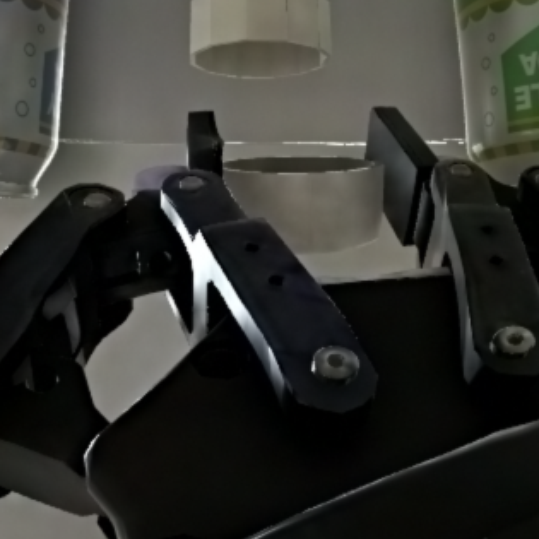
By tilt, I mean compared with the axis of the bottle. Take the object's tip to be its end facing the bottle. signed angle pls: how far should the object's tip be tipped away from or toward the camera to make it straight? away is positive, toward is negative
+12°

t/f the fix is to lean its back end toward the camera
true

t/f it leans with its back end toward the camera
false

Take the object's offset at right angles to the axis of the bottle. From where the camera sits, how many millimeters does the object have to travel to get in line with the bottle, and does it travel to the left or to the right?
9.5 mm, to the left

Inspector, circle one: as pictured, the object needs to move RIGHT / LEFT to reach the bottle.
Left

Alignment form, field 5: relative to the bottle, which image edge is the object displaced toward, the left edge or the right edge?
Right edge
